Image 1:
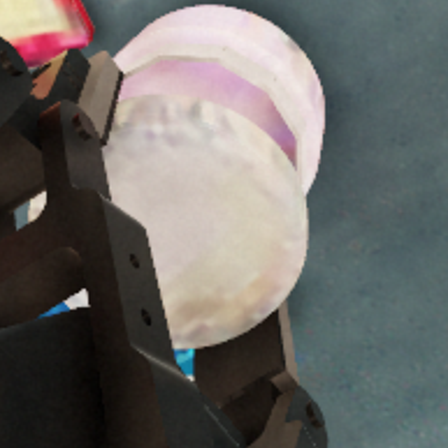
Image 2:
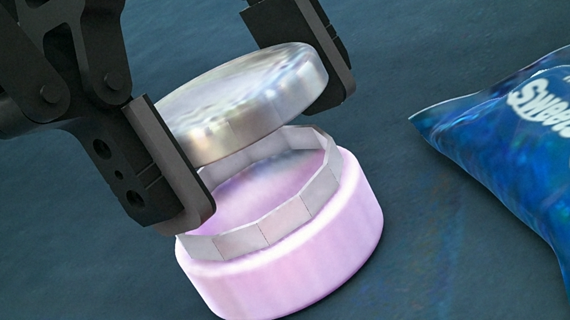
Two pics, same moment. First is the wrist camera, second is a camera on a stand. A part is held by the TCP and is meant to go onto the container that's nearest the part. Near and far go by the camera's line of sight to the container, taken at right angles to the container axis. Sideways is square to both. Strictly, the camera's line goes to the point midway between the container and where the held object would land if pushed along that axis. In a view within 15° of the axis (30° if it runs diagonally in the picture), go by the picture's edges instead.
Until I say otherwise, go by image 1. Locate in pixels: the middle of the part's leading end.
(171, 212)
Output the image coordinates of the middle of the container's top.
(194, 157)
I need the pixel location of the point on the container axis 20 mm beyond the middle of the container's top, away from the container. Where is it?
(171, 201)
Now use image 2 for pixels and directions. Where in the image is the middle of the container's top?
(248, 179)
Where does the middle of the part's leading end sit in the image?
(233, 123)
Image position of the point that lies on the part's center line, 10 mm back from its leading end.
(217, 92)
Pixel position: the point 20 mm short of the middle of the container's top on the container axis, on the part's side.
(216, 124)
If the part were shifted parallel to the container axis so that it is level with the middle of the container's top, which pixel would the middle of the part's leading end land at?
(261, 172)
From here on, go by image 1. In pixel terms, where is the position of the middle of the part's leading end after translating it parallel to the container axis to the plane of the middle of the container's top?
(191, 172)
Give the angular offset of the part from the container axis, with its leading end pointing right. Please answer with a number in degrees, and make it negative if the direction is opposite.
-9
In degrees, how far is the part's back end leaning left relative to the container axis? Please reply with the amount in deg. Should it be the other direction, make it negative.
-9
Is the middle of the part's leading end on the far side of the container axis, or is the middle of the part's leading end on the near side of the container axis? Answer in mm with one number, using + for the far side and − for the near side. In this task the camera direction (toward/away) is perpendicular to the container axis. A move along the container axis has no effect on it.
+4.1
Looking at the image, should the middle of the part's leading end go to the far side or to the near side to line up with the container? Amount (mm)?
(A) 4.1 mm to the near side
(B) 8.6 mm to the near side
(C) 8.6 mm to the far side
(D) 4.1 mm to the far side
A
